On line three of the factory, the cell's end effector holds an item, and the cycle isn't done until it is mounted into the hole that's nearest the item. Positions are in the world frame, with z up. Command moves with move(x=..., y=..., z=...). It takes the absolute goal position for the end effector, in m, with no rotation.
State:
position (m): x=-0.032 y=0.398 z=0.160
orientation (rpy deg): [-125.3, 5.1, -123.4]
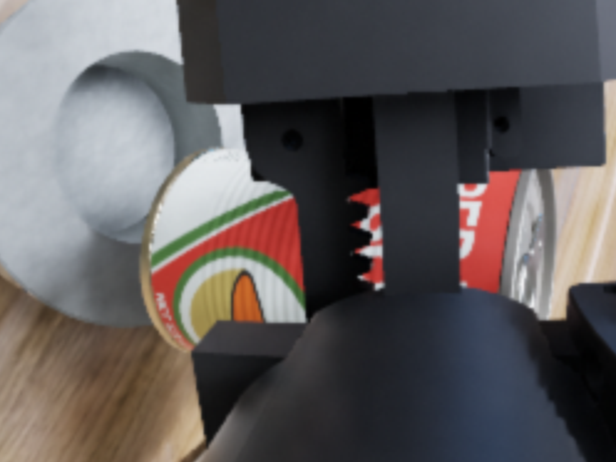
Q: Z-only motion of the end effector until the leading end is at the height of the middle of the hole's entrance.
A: move(x=-0.032, y=0.398, z=0.131)
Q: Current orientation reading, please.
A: [-125.3, 5.1, -123.4]
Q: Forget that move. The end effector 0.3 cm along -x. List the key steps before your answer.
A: Now at x=-0.032 y=0.398 z=0.160
Move by x=-0.003 y=0.000 z=0.000
x: -0.032 - 0.003 = -0.035
y: 0.398 + 0.000 = 0.398
z: 0.160 + 0.000 = 0.160
=> move(x=-0.035, y=0.398, z=0.160)
